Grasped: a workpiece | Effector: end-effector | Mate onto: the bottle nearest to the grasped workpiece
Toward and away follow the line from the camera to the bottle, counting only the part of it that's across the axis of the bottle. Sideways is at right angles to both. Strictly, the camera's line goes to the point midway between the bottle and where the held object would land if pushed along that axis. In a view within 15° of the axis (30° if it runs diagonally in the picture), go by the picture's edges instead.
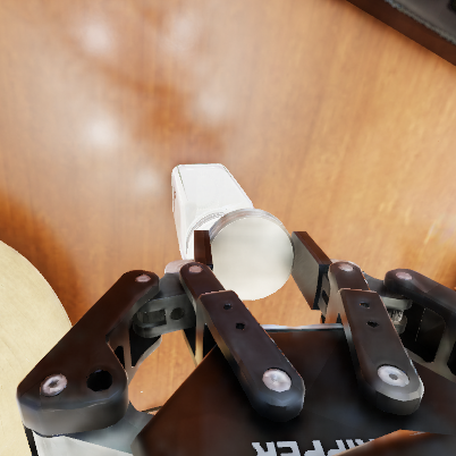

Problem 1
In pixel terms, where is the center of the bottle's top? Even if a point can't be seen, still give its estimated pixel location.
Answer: [226, 254]

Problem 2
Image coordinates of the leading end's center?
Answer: [246, 251]

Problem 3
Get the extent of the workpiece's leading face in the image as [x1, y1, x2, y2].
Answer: [202, 208, 290, 291]

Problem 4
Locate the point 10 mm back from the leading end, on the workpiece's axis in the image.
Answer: [250, 257]

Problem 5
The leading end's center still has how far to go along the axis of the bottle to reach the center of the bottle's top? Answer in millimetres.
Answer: 5.5 mm

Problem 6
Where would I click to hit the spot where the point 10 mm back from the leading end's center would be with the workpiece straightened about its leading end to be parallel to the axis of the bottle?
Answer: [251, 261]

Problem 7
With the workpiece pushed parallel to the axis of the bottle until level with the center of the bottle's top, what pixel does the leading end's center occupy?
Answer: [243, 246]

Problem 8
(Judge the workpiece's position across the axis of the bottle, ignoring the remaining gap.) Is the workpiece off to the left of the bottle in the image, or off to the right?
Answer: It's off to the right.

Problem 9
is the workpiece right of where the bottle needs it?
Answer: yes

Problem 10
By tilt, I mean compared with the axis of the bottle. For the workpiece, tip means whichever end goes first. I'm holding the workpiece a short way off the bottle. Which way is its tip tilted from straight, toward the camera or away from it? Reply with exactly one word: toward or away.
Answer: away

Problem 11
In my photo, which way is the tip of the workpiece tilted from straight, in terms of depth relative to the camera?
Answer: Away from the camera

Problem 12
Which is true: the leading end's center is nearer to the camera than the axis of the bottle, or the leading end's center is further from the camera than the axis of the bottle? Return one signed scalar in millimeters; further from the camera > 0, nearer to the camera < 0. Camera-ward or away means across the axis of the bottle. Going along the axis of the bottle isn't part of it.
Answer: -0.2
